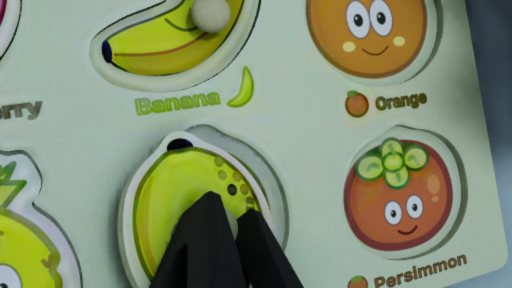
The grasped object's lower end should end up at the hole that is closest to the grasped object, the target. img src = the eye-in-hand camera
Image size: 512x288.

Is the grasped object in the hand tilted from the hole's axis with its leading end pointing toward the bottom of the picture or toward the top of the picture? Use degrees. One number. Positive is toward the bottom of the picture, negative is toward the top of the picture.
16.8

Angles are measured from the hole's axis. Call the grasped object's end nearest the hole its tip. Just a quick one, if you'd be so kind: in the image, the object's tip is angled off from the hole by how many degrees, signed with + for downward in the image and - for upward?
+16.8°

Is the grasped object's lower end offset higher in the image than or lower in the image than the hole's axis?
Lower

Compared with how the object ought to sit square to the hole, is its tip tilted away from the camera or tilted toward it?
Toward it

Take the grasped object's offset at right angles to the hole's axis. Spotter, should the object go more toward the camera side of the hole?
No

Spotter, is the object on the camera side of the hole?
Yes
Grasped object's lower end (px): (198, 232)
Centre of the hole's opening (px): (215, 218)
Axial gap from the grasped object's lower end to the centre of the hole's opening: 11 mm
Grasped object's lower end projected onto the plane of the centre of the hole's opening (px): (189, 229)
